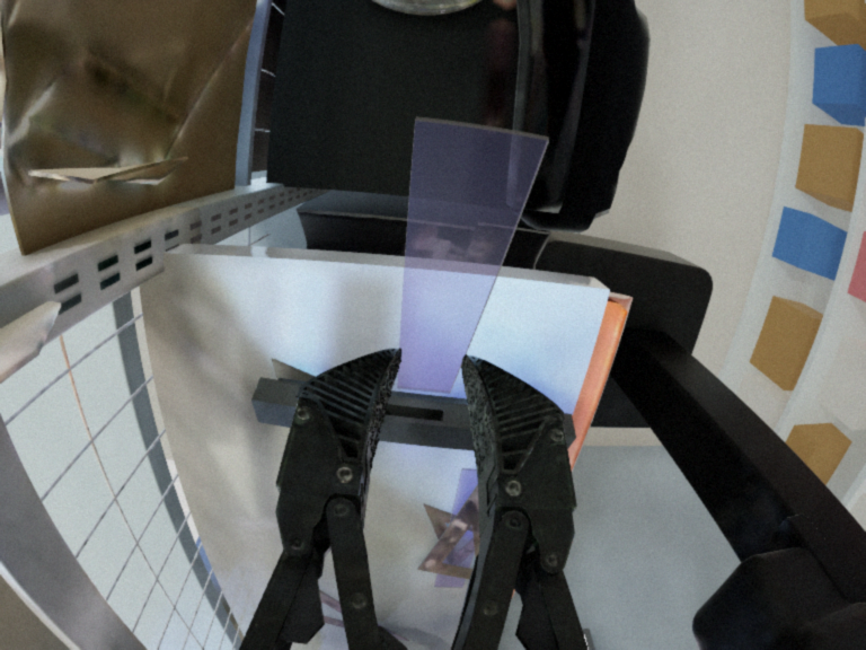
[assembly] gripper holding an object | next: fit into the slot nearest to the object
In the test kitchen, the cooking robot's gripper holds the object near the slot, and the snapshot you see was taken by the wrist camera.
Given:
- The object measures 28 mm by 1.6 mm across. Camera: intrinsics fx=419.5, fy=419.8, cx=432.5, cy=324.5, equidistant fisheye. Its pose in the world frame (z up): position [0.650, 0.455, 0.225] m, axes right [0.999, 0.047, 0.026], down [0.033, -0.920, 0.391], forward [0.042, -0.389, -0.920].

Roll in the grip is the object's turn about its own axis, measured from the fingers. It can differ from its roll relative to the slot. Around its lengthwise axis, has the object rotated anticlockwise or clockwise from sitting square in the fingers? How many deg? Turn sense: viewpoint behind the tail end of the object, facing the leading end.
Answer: 0°

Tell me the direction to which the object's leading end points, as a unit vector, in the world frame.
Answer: [-0.04, -0.78, -0.63]

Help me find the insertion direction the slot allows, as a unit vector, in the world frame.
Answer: [-0.09, -0.94, -0.34]

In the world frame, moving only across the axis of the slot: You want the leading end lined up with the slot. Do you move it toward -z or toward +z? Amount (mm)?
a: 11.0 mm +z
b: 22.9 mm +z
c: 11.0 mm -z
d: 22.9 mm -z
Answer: a

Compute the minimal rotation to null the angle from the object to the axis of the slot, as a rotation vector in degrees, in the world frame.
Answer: [-19, 2, -2]

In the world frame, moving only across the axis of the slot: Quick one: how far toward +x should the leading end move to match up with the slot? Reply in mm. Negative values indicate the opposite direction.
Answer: -5.6

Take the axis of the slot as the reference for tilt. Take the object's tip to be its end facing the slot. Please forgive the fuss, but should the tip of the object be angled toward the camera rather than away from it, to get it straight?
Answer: Yes

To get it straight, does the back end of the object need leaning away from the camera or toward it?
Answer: Away from the camera

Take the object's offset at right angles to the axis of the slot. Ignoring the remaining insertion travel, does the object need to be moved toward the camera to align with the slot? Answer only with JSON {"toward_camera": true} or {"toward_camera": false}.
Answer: {"toward_camera": true}

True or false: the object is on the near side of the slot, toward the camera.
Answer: False
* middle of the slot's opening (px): x=411, y=412
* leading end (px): x=423, y=389
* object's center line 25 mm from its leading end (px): x=427, y=372
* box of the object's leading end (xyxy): [397, 385, 449, 393]
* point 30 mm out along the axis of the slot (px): x=418, y=375
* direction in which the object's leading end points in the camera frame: [-0.10, 0.47, 0.88]
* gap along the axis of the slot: 5.0 mm
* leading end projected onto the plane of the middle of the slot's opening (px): x=422, y=395
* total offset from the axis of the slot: 12.8 mm
